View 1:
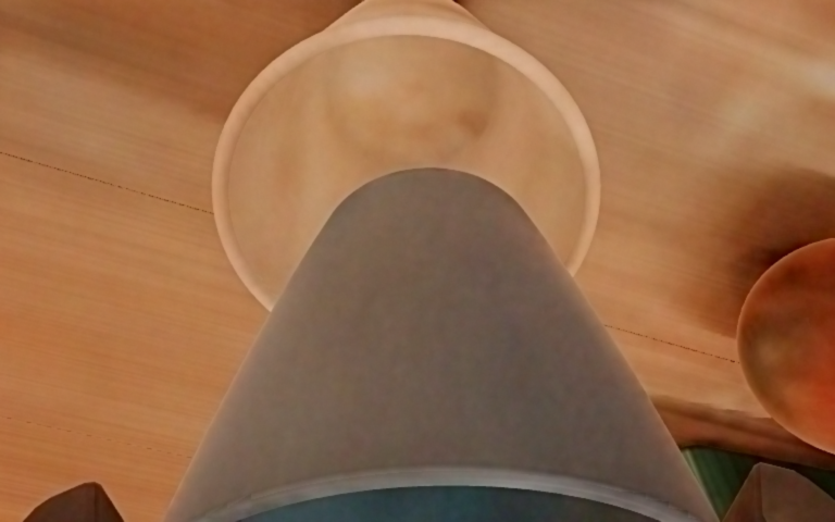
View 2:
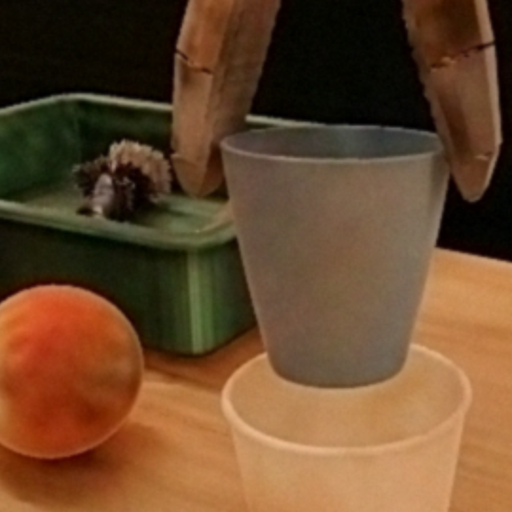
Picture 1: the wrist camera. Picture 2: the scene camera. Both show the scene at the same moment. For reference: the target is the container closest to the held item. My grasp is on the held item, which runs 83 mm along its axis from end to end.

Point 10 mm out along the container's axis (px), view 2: (347, 361)

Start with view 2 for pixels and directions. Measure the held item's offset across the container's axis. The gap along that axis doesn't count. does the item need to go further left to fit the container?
no
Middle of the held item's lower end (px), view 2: (337, 366)
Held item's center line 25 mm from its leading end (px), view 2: (337, 300)
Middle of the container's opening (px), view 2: (347, 387)
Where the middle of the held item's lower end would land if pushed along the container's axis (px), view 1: (427, 242)

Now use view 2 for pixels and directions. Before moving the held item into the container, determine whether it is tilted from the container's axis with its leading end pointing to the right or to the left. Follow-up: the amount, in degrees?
1° left

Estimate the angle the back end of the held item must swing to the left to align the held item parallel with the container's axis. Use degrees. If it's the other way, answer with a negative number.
+1
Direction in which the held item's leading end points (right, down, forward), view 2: [-0.01, 0.98, 0.21]

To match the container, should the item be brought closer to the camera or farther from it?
Closer

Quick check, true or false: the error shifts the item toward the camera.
False
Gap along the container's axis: 4.6 mm
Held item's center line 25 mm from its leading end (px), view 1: (430, 332)

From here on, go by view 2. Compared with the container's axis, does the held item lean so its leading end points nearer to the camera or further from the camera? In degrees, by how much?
6° nearer
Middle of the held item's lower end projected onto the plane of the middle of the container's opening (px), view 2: (337, 378)
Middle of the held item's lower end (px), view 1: (427, 253)
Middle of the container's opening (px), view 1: (405, 219)

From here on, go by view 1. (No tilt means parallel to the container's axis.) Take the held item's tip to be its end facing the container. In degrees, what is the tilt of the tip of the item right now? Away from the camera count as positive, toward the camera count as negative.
-6°
